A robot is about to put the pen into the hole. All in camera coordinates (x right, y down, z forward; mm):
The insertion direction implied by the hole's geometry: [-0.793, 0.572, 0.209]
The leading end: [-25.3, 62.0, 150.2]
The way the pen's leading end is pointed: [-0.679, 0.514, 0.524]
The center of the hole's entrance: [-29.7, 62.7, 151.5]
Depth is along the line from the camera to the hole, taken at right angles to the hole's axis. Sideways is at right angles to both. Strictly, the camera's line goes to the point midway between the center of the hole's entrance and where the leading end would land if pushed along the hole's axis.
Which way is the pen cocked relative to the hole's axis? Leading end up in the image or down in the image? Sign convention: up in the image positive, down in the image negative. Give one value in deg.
+4
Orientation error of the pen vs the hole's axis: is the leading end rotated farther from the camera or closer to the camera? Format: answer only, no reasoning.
Farther
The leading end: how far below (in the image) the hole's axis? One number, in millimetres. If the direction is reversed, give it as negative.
+2.1
